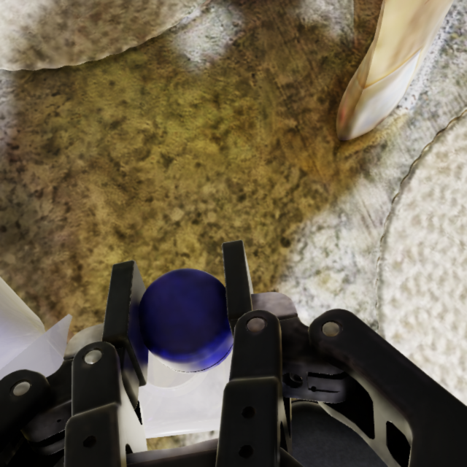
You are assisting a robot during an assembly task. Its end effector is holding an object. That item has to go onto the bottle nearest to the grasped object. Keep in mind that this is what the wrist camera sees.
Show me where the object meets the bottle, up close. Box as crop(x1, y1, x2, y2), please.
crop(70, 237, 300, 467)
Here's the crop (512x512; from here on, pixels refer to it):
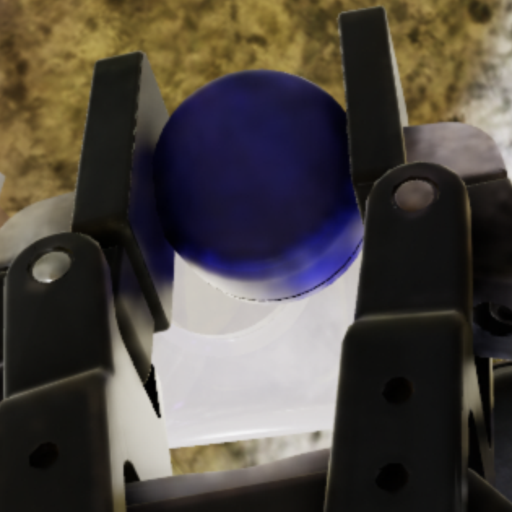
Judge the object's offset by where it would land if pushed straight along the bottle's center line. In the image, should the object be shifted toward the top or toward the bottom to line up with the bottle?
Toward the bottom
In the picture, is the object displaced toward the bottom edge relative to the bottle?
No
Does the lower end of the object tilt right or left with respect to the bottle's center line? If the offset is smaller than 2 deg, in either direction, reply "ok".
right
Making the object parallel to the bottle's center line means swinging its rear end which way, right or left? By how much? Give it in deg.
9 deg right
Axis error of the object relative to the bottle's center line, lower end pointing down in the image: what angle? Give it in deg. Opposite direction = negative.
+7
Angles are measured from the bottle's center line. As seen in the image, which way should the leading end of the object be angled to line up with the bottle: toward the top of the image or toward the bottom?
top
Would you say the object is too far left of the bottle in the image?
No
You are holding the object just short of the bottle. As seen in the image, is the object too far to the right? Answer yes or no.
Yes
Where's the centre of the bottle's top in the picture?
(216, 246)
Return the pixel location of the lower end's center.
(275, 201)
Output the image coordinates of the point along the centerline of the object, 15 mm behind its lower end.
(256, 175)
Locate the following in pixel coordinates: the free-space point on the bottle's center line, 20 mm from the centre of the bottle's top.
(207, 235)
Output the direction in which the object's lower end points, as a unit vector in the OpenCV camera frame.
[0.11, 0.40, 0.91]
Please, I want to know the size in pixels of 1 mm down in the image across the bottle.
6.6
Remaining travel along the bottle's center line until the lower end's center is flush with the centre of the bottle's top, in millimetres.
Unclear from nearly end-on: roughly 0 to 14 mm. A side view would help.
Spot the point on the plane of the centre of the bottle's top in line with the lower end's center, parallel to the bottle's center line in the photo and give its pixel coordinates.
(276, 204)
